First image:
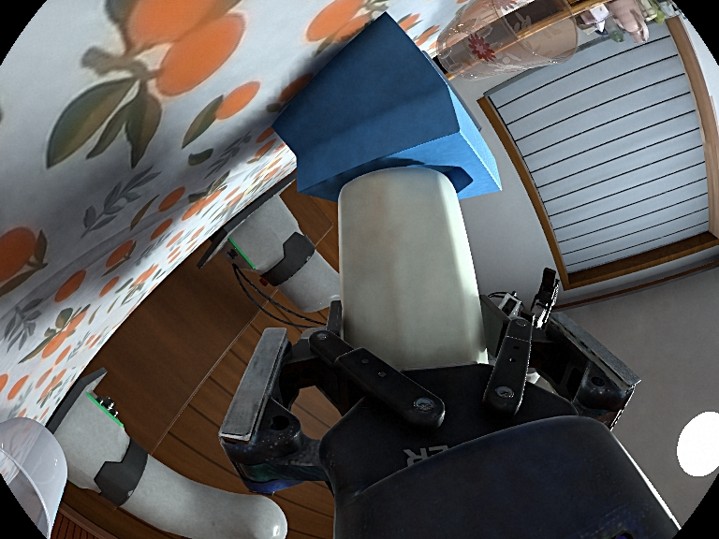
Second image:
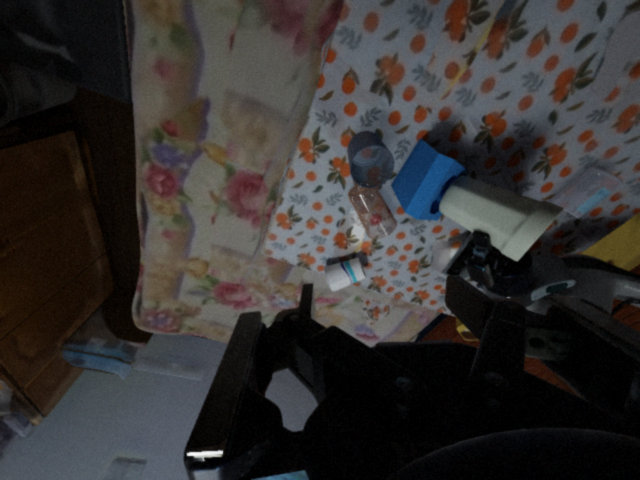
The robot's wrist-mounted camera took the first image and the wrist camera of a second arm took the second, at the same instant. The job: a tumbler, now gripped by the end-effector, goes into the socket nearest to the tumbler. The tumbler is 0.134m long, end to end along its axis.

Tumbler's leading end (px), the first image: x=394, y=187
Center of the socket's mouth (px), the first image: x=416, y=187
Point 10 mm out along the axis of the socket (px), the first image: x=418, y=202
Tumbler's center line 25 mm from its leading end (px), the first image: x=399, y=228
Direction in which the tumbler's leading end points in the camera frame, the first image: [-0.10, -0.99, 0.07]
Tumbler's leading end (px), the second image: x=450, y=193
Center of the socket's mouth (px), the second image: x=443, y=195
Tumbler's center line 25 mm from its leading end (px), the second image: x=464, y=200
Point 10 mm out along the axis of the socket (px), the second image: x=449, y=198
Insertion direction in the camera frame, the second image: [-0.63, -0.54, 0.56]
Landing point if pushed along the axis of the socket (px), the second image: x=449, y=193
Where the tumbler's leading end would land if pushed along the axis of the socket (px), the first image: x=393, y=183
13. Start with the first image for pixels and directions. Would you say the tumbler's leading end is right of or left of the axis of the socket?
Left
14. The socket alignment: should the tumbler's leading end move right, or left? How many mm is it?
14 mm right
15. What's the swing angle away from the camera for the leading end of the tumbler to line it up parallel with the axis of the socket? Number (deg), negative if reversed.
0
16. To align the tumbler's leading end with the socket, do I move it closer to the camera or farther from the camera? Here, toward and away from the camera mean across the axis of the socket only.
Farther
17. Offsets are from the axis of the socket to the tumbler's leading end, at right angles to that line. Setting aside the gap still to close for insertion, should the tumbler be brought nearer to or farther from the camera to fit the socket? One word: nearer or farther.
farther
